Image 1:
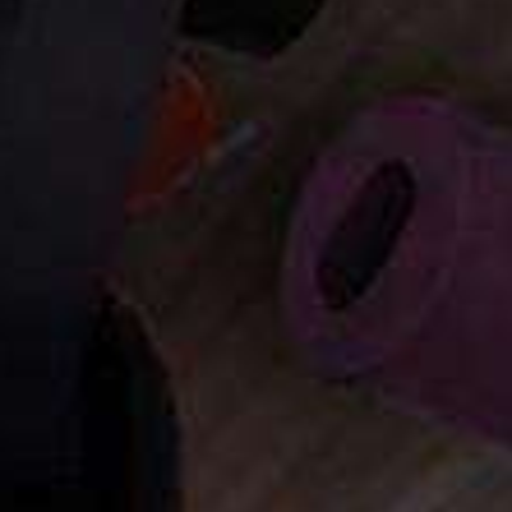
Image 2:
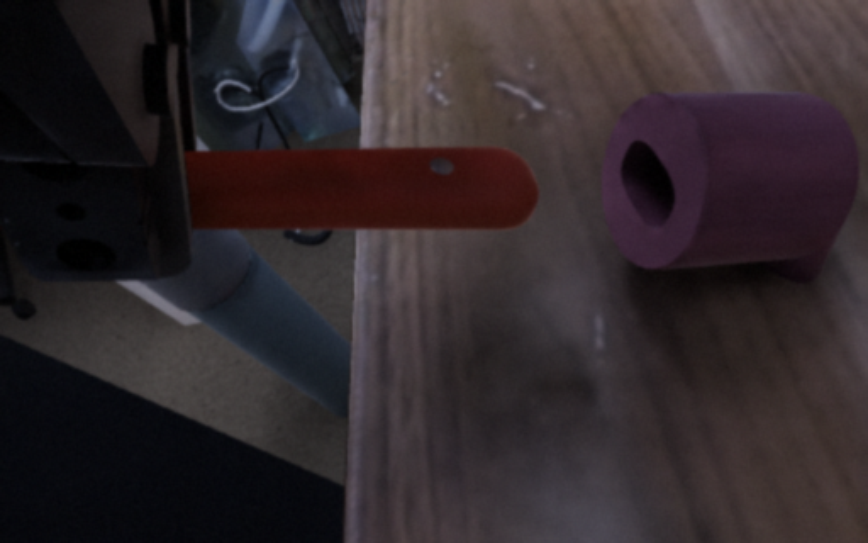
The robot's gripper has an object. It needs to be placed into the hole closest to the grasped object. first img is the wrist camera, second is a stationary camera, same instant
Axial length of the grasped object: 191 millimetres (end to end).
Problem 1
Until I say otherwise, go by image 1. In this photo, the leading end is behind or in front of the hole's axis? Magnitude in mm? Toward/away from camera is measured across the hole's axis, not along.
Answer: 0 mm
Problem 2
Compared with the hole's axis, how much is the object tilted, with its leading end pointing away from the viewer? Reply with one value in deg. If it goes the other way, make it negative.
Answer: 3
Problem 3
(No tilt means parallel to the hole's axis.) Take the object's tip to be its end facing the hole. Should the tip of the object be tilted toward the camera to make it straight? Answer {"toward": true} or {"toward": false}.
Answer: {"toward": true}
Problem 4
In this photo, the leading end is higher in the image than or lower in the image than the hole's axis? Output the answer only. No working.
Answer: Higher
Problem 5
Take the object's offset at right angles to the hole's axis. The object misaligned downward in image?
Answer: No
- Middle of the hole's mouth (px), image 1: (365, 234)
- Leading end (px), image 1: (191, 150)
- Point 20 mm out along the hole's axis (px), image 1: (210, 173)
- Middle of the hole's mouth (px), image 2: (645, 183)
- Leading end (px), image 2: (532, 187)
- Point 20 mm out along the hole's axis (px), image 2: (550, 188)
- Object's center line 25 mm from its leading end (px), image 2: (402, 187)
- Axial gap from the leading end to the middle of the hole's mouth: 23 mm
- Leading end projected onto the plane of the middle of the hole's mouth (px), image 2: (641, 182)
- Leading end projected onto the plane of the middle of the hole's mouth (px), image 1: (368, 220)
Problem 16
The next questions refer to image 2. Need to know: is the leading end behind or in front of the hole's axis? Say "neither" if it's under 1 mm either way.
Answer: Behind
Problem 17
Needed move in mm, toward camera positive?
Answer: 2 mm
